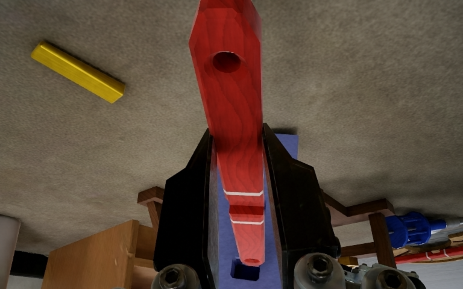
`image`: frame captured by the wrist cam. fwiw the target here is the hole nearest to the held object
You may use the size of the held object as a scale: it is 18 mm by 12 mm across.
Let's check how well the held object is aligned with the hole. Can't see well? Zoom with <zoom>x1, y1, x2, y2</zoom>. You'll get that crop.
<zoom>200, 189, 300, 289</zoom>
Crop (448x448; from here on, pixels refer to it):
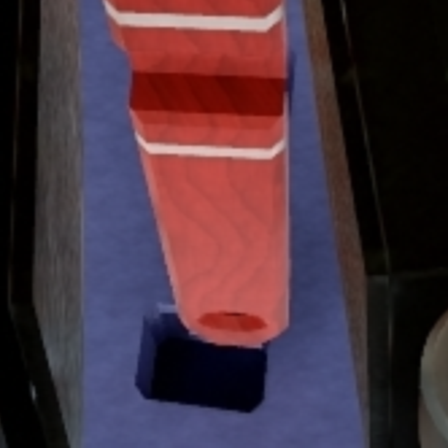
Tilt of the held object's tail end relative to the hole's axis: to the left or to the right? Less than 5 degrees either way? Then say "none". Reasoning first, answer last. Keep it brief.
Leading end at (237, 312)
50 mm back along its center line: (226, 221)
If it were straight, that would be at (227, 237)
The difference has a component of 0.7 px to the left
At about 6.85 px/mm, that's 0.7 / 6.85 = 0.1 mm
Its tail end leans asin(0.1 / 50) = 0° that way
Answer: none
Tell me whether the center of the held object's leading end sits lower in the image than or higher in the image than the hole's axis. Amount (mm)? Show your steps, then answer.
Leading end at (237, 312), hole at (202, 357)
Gap along the axis ≈ 3.3 mm
Pushed straight in, it lands at (237, 316)
Its miss has a component of 40.3 px toward the top of the picture
Scale that way ≈ 5.96 px/mm
Offset = 40.3 / 5.96 = 6.8 mm
Answer: 6.8 mm higher
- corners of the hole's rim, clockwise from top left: (146, 301), (271, 317), (261, 414), (133, 397)
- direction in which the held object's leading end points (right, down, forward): [0.08, 0.54, 0.84]
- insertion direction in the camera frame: [0.08, 0.50, 0.86]
